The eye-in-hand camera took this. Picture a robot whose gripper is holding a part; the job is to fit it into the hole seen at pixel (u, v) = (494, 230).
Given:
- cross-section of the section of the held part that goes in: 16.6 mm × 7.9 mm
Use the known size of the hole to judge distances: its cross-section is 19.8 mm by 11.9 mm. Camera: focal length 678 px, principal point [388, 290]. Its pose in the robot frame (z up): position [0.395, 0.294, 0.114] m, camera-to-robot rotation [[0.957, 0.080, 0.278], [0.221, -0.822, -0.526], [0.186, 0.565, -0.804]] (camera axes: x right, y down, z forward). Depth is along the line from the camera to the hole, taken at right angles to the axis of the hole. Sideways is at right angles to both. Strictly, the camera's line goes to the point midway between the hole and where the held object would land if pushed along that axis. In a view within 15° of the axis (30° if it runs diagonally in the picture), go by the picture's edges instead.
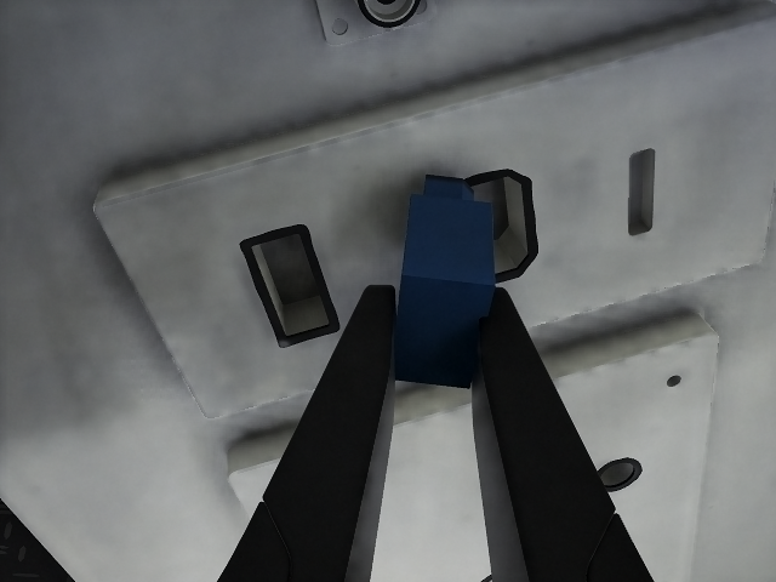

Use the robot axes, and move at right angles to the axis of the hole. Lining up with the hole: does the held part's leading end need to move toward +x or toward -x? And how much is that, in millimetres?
11.1 mm +x
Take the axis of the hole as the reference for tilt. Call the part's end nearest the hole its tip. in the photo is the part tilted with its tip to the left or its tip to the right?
right
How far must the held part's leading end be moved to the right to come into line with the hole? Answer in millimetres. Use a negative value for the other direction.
6.3
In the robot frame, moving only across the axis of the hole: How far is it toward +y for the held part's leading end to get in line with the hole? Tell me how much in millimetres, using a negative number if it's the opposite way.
-2.7
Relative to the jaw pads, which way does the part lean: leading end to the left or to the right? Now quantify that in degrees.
2° right
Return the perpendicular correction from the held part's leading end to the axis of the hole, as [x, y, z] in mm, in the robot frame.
[11.1, -2.7, 0.0]
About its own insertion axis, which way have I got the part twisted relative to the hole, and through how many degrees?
Clockwise, through 16 degrees.
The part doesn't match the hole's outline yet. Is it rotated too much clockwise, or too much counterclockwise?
It's rotated too much clockwise.
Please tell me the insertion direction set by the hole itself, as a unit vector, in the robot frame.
[0.00, 0.00, -1.00]
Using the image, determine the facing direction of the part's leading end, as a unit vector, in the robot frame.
[0.23, 0.20, -0.95]
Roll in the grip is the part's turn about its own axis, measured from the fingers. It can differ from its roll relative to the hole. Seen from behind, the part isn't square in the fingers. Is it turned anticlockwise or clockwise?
clockwise
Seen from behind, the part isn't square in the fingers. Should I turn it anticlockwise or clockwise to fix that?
anticlockwise
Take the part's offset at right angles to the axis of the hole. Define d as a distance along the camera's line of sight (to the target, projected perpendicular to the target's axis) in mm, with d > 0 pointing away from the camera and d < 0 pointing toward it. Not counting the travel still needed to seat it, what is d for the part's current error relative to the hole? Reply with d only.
-9.5
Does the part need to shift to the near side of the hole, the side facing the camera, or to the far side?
far
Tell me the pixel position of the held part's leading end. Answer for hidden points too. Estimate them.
[444, 218]
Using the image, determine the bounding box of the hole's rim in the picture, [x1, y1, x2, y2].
[453, 172, 530, 283]
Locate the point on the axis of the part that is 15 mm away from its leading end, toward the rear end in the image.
[441, 279]
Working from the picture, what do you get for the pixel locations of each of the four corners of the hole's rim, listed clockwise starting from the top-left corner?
[453, 190], [521, 172], [530, 266], [469, 283]
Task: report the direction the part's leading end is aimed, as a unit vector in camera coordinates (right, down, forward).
[0.09, -0.68, 0.72]
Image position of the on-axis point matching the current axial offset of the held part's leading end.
[499, 239]
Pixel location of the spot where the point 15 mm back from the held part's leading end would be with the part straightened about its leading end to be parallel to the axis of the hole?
[469, 267]
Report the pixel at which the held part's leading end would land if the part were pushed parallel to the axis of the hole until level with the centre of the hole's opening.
[439, 210]
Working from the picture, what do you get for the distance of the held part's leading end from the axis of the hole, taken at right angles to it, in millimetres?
11.4
